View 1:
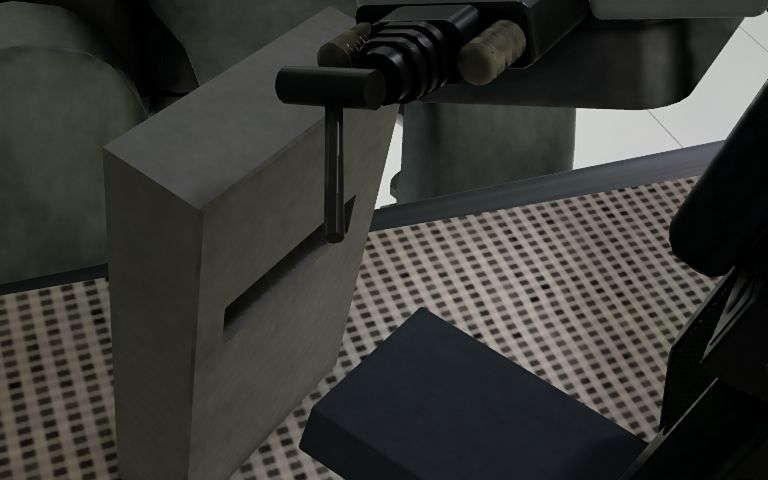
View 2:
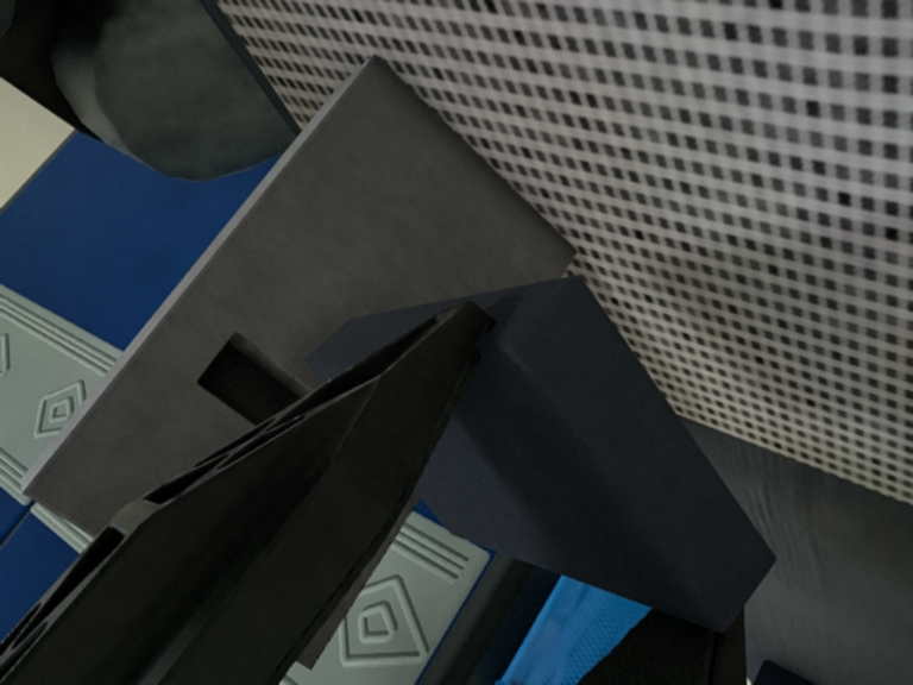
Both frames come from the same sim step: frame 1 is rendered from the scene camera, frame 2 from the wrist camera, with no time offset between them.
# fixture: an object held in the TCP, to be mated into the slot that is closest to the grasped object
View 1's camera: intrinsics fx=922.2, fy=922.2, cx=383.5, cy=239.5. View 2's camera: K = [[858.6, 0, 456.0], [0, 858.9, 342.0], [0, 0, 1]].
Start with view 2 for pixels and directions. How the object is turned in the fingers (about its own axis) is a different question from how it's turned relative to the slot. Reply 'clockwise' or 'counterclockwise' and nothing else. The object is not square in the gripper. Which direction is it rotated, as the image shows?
clockwise

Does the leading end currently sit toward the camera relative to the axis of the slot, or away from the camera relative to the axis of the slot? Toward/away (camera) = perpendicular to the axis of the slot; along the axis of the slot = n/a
away

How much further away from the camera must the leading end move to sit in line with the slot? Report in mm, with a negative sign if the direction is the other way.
-10

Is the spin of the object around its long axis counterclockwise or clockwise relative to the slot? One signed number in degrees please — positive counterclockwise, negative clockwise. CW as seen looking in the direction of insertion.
-11.9

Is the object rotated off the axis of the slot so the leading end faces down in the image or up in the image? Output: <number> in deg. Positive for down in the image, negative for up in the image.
-0.5
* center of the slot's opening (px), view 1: (292, 266)
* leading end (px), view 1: (363, 371)
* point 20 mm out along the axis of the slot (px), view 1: (364, 313)
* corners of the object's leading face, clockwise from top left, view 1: (310, 407), (421, 304), (405, 342), (296, 448)
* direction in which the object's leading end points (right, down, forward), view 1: [-0.82, -0.50, 0.28]
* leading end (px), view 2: (402, 429)
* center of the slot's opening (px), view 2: (305, 422)
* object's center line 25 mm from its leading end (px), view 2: (462, 439)
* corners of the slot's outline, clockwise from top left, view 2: (235, 330), (403, 458), (370, 508), (195, 382)
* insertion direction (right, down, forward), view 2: [-0.46, 0.03, 0.89]
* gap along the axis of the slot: 27 mm
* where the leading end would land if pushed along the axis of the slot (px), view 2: (352, 421)
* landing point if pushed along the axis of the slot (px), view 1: (265, 305)

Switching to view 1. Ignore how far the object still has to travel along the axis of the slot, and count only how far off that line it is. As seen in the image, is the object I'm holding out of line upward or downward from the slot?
downward

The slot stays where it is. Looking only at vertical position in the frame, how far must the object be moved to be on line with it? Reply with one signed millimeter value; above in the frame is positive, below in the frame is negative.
+10 mm
